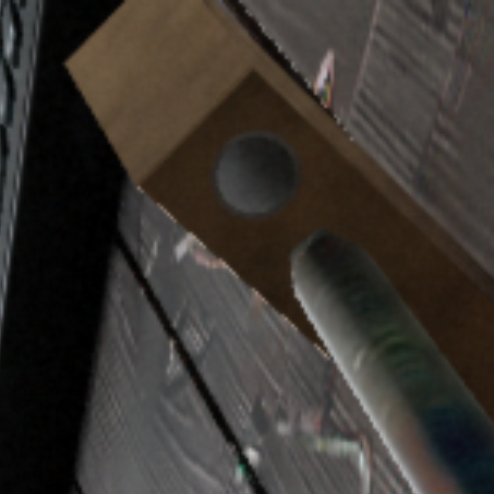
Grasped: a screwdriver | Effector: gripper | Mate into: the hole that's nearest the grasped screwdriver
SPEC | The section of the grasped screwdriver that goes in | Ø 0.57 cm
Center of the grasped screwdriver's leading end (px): [309, 240]
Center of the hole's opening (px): [256, 175]
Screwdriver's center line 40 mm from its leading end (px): [429, 422]
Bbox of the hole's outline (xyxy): [217, 136, 295, 213]
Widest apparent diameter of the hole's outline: 80 px
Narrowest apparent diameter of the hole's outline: 75 px
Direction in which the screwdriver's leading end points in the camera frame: [-0.30, -0.42, 0.86]
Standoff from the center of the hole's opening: 35.0 mm
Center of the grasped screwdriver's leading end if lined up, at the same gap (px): [371, 340]
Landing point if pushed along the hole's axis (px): [199, 84]
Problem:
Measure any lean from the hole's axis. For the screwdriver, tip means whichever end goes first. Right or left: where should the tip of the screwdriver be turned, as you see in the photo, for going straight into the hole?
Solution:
left
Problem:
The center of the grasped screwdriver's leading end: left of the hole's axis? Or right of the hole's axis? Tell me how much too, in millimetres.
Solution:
Left, 4.0 mm
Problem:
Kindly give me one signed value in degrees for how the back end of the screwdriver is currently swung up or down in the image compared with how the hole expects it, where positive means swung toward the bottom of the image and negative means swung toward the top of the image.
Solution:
-7°
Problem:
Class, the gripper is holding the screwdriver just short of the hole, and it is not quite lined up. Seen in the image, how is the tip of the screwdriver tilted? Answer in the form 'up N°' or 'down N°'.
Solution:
down 7°
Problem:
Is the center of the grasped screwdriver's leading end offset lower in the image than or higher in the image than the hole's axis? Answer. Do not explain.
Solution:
Higher
